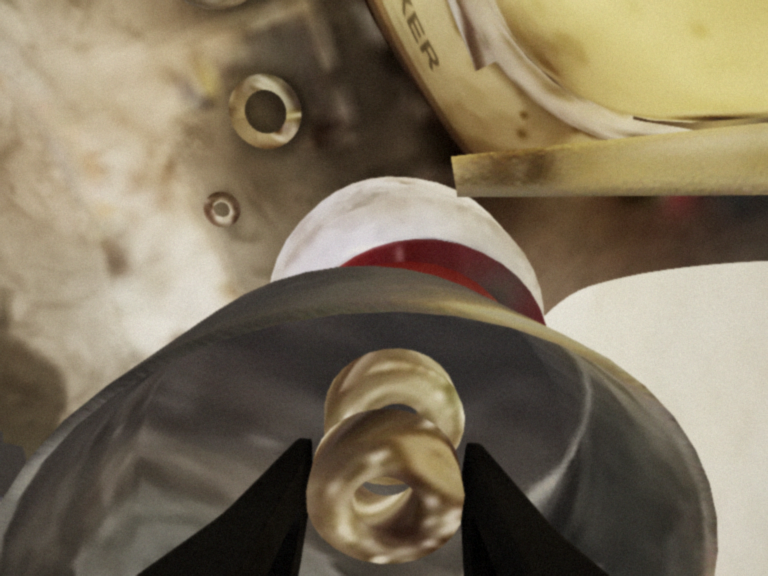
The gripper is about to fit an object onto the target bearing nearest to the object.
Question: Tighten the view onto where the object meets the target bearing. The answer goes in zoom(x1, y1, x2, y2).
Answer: zoom(210, 226, 560, 576)
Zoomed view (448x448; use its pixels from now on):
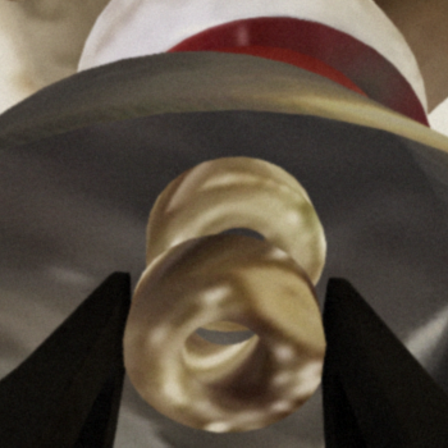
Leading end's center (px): [225, 314]
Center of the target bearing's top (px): [237, 258]
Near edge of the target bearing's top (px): [223, 179]
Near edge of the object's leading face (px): [210, 234]
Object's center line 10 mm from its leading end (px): [223, 355]
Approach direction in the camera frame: [-0.10, -0.34, 0.93]
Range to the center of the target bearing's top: 14.6 cm
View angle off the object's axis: 40°
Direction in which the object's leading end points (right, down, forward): [0.04, -0.34, 0.94]
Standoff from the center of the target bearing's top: 24.5 mm
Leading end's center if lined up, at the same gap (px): [253, 338]
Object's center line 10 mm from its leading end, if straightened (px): [232, 355]
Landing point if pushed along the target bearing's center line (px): [213, 237]

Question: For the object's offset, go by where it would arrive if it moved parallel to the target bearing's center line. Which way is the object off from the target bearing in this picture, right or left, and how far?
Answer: Left, 4.2 mm

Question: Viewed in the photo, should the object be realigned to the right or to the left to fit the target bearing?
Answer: Right

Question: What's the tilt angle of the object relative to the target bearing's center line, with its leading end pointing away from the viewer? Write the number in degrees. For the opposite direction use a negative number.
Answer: 1

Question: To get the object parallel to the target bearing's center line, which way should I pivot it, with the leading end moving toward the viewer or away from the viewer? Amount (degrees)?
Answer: Toward, 1°

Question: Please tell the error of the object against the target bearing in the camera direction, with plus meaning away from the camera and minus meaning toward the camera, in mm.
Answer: -6.6 mm

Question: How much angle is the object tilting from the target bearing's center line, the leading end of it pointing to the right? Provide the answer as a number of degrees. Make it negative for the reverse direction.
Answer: 8

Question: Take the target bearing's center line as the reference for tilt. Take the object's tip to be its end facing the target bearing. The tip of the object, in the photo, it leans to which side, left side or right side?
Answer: right
